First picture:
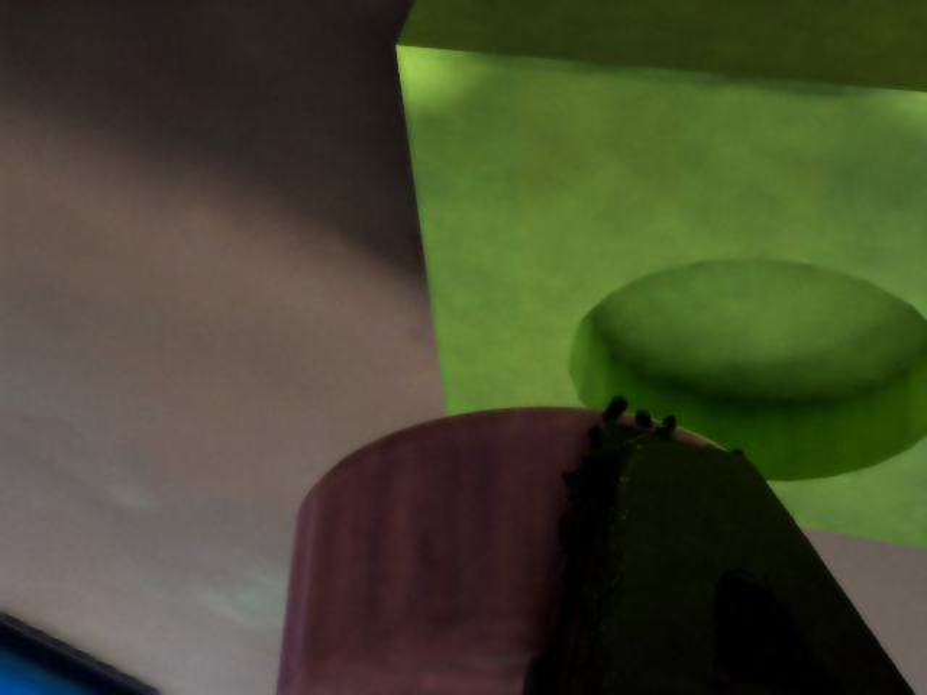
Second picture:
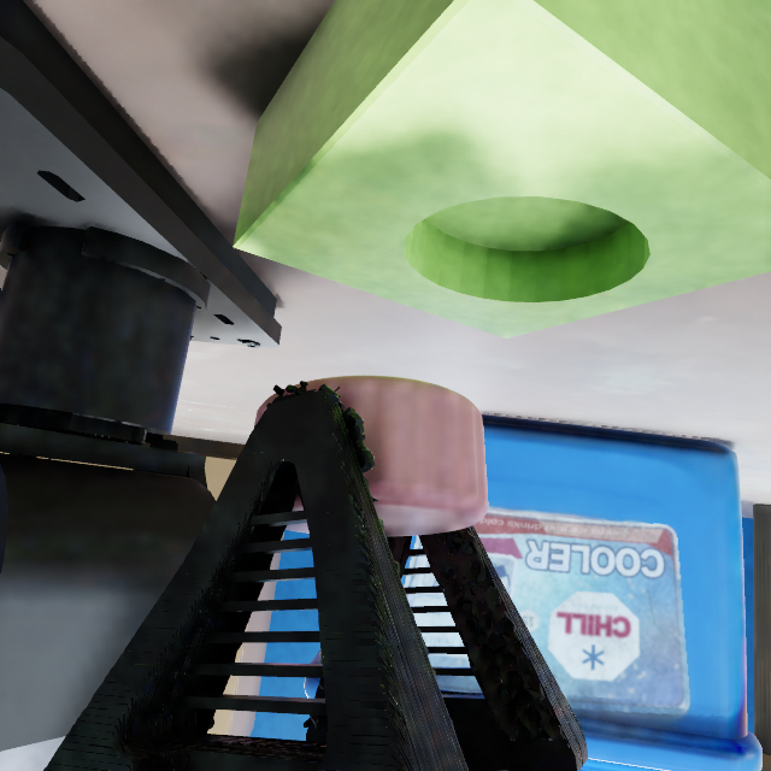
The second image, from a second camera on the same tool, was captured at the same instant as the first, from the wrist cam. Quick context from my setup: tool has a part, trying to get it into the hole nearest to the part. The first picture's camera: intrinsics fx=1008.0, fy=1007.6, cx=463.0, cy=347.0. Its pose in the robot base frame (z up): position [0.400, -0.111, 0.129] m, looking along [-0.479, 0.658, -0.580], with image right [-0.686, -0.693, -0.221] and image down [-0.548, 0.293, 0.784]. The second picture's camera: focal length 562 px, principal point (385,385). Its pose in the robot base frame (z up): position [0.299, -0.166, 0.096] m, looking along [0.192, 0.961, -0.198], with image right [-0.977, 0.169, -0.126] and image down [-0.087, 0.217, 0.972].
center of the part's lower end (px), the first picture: (531,523)
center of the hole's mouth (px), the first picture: (750,384)
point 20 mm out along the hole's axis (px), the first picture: (742,501)
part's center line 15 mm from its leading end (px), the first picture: (536,650)
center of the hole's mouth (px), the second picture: (520,259)
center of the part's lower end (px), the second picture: (369,414)
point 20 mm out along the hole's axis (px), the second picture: (513,341)
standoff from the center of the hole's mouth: 39 mm
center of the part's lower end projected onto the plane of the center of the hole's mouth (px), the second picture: (389,264)
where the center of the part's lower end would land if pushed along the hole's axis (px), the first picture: (582,272)
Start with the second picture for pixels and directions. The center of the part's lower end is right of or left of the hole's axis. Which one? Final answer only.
left
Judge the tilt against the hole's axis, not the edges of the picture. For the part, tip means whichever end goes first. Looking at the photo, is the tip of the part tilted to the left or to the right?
To the left.
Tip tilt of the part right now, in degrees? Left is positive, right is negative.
+7°
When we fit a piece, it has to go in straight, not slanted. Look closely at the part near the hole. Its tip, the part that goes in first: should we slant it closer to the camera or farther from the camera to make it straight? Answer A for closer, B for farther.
A
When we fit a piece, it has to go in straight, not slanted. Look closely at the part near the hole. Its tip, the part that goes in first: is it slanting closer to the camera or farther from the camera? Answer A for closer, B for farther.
B
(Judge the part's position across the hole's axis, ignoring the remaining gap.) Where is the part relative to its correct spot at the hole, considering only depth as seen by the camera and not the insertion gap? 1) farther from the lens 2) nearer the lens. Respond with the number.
1
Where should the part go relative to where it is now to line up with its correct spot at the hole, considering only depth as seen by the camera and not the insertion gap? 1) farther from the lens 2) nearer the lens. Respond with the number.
2
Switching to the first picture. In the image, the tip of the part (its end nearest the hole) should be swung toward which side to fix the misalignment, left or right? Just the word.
right
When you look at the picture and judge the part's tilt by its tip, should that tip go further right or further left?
The tip should go further right.
